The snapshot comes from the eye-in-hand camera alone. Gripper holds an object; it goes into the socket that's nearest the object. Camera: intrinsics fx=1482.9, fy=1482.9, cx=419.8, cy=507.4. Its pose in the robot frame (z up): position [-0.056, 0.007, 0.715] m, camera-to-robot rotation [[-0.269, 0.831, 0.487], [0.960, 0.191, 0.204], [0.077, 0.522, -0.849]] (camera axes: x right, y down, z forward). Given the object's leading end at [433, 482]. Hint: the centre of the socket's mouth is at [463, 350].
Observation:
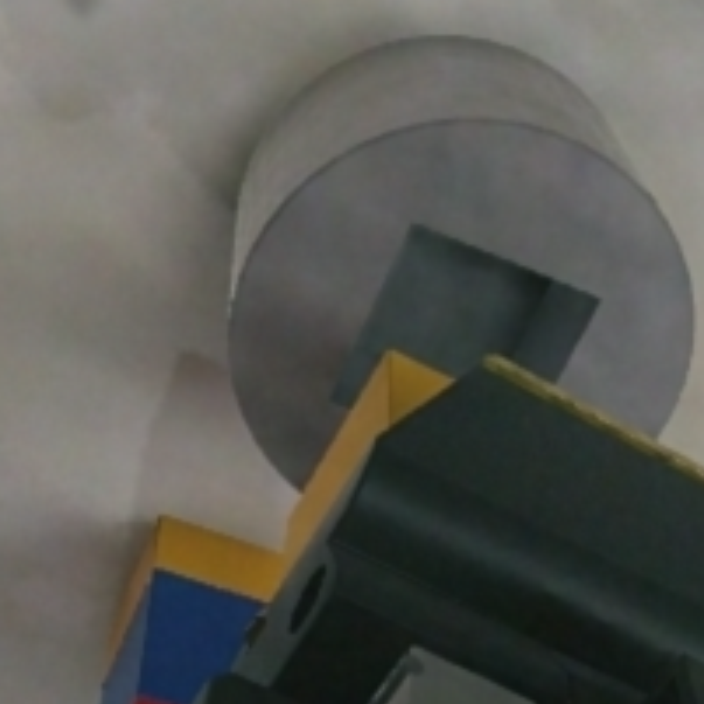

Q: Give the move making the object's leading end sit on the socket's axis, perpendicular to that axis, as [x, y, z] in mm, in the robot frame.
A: [-10.1, 4.2, 0.0]
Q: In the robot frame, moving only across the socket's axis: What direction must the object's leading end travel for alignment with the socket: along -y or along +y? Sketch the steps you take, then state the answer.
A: Move right ≈ 8.3 mm, along [-0.44, 0.90, 0.00]
Move farther from the camera ≈ -7.2 mm, along [0.90, 0.44, 0.00]
y: 8.3 × 0.9 + -7.2 × 0.44 = 4.3 mm
=> +y
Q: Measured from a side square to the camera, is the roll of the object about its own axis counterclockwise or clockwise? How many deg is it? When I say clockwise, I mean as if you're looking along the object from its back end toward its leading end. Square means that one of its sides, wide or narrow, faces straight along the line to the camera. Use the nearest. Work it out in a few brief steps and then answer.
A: Across its leading end, its midline runs from [335, 437] to [528, 526]
Square to the camera, that would run from [324, 488] to [544, 477]
So it's rolled about 32° clockwise
=> clockwise, 32 degrees
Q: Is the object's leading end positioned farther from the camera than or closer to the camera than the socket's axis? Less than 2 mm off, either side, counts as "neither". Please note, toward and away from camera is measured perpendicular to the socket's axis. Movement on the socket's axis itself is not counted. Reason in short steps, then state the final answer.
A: Leading end at [433, 482], socket at [463, 350]
Gap along the axis ≈ 25.4 mm
Pushed straight in, it lands at [420, 401]
Its miss has a component of 41.1 px farther from the camera
Scale that way ≈ 5.68 px/mm
Offset = 41.1 / 5.68 = 7.2 mm
=> farther
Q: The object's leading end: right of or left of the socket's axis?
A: left
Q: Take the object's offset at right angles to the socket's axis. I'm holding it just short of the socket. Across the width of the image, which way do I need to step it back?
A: To the right.
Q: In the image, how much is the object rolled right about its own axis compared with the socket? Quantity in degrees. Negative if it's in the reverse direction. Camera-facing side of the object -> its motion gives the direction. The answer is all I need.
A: 4
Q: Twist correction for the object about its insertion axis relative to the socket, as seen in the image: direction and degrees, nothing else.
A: counterclockwise 4°
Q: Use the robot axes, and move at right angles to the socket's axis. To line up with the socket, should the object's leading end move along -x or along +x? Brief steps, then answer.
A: Move right ≈ 8.3 mm, along [-0.44, 0.90, 0.00]
Move farther from the camera ≈ -7.2 mm, along [0.90, 0.44, 0.00]
x: 8.3 × -0.44 + -7.2 × 0.9 = -10.1 mm
=> -x
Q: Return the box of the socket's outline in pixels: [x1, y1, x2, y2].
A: [328, 221, 602, 467]
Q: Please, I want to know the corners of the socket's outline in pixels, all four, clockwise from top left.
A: [411, 221], [602, 298], [510, 467], [328, 401]
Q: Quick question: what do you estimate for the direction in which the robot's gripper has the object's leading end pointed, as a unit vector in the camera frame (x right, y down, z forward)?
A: [-0.02, -0.53, 0.85]
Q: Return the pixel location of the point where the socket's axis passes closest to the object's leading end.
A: [482, 428]
